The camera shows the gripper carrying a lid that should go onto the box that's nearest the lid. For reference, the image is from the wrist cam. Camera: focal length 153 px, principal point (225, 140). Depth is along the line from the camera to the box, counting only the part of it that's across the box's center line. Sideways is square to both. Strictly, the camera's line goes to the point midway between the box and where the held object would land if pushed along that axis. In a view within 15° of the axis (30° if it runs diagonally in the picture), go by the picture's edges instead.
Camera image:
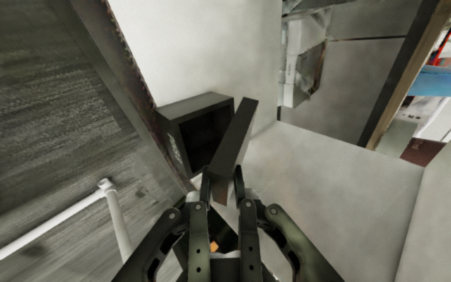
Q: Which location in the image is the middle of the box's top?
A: (211, 139)
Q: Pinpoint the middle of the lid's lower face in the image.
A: (227, 152)
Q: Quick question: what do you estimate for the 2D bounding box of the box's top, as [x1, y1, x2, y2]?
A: [169, 96, 236, 181]
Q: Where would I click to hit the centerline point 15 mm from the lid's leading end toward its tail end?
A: (238, 156)
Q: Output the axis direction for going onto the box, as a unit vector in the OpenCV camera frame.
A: [-0.64, -0.37, 0.67]
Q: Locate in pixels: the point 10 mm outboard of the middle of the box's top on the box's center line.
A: (215, 141)
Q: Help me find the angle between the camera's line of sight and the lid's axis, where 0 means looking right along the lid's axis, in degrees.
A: 80 degrees
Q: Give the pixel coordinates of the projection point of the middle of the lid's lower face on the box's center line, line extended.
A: (231, 152)
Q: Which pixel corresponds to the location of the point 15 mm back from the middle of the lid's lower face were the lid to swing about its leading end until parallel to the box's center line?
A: (235, 158)
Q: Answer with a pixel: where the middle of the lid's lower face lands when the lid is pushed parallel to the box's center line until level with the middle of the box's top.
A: (207, 139)
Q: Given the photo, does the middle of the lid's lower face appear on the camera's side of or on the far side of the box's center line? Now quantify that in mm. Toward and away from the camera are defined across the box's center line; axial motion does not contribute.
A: camera's side, 6.4 mm
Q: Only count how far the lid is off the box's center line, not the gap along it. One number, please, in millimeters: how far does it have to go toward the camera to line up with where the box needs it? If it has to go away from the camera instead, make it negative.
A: -6.4 mm
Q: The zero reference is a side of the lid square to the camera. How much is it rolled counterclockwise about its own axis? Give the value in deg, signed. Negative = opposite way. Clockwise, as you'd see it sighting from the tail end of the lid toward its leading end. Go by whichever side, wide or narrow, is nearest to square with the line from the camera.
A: -29
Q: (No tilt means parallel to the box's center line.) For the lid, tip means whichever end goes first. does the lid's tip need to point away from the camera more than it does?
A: yes
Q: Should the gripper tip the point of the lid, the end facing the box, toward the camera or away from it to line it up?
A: Away from it
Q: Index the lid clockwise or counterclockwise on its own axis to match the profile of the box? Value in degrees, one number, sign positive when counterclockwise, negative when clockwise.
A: -15
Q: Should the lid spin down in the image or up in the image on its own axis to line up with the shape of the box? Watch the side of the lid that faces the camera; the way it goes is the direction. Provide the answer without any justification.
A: up
